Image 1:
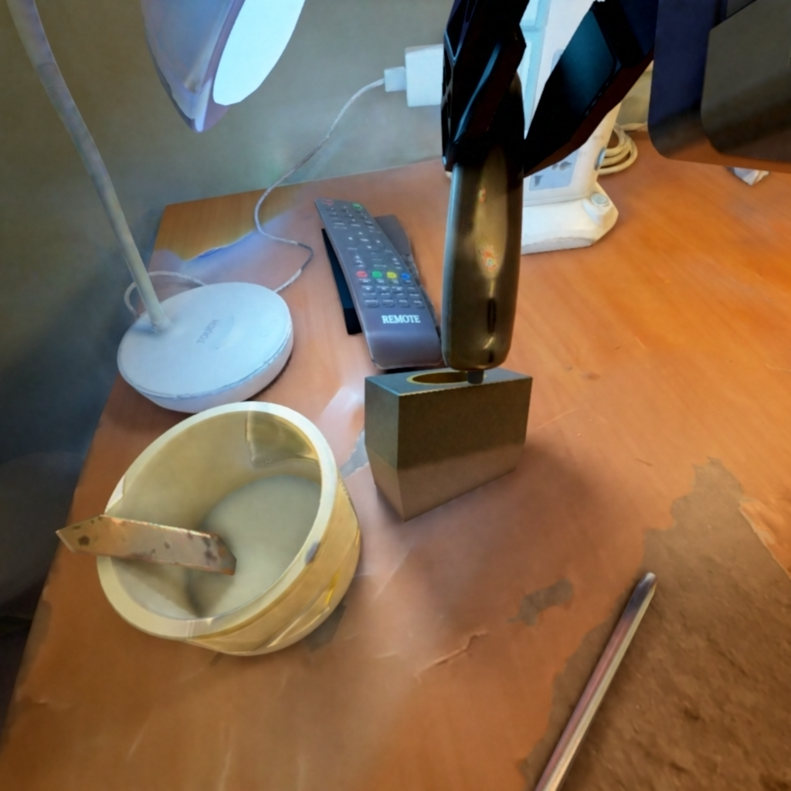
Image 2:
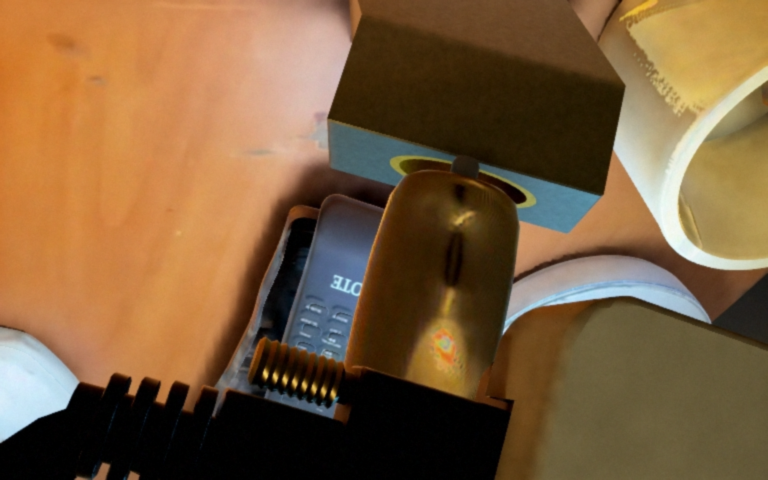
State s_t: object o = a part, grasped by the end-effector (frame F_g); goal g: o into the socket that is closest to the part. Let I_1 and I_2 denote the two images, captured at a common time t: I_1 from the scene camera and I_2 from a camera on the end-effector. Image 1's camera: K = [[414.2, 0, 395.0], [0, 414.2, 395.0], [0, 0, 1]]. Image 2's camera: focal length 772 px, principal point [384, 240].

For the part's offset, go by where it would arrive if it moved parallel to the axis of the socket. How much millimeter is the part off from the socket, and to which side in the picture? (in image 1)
12.8 mm to the right
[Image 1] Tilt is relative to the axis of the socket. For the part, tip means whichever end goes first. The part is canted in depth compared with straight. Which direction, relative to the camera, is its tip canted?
Away from the camera
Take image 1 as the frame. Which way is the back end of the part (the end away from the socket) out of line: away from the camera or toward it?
Toward it
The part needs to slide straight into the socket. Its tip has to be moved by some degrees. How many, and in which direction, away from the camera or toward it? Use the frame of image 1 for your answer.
2 degrees, toward the camera.
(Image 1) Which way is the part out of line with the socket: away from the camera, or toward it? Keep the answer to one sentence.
It is out of line toward the camera.
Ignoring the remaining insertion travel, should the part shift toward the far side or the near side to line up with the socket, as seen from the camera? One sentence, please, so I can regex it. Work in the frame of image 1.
It should shift toward the far side.
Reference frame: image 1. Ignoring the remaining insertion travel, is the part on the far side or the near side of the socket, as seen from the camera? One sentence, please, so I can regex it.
It is on the near side.
